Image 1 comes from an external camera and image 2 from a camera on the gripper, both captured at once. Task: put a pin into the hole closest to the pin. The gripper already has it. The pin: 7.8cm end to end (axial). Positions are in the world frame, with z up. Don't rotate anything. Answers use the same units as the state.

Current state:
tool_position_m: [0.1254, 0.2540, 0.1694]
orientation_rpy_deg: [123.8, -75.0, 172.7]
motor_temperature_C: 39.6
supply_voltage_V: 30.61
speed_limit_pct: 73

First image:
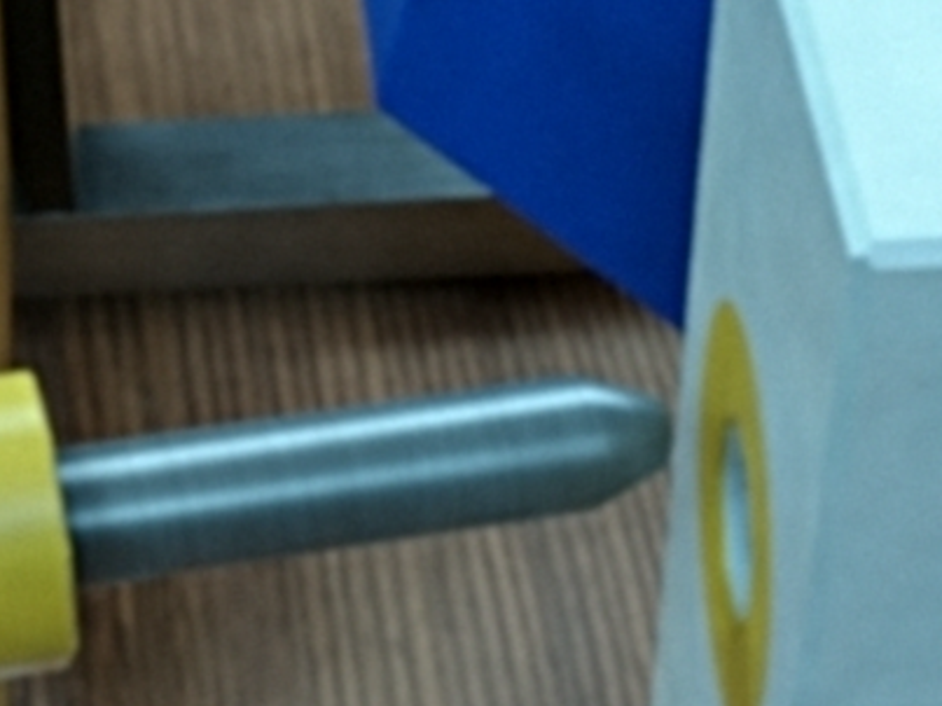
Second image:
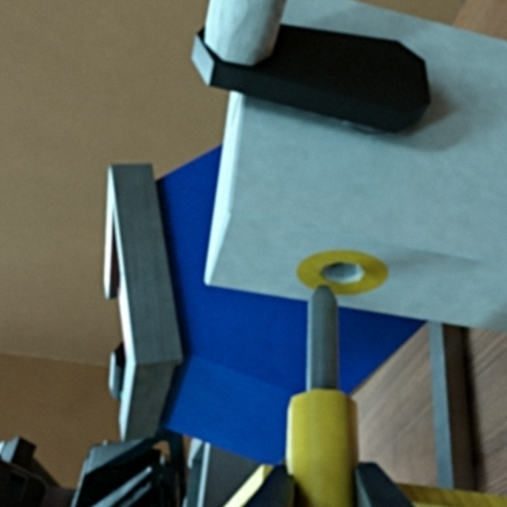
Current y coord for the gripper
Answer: 0.2540
